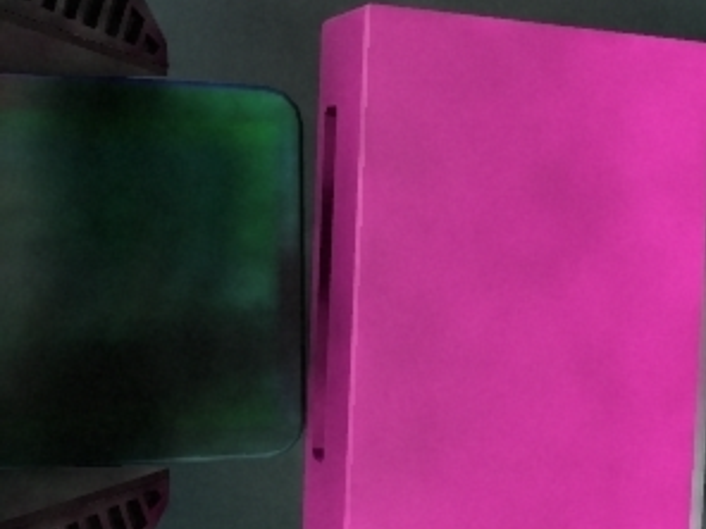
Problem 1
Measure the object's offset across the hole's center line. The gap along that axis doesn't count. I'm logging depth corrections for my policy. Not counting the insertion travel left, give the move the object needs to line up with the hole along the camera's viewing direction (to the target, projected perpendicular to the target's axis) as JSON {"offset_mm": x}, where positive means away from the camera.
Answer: {"offset_mm": 9}
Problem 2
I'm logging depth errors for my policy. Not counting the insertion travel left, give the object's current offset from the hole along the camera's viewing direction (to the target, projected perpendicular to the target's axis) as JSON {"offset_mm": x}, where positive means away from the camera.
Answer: {"offset_mm": -9}
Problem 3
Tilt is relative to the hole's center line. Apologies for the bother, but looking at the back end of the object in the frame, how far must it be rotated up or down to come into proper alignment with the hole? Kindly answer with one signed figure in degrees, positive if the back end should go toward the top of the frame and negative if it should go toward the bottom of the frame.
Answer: +2°
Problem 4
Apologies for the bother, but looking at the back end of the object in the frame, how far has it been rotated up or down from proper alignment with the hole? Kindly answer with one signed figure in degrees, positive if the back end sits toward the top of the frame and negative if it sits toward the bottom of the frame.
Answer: -2°
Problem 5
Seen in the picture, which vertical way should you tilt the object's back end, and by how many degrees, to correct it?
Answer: Up, 2°
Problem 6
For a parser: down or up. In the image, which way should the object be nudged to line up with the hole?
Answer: down
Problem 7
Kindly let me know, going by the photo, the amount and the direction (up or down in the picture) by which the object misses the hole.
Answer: Up, 2 mm
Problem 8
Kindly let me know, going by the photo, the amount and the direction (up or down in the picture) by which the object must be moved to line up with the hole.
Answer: Down, 2 mm
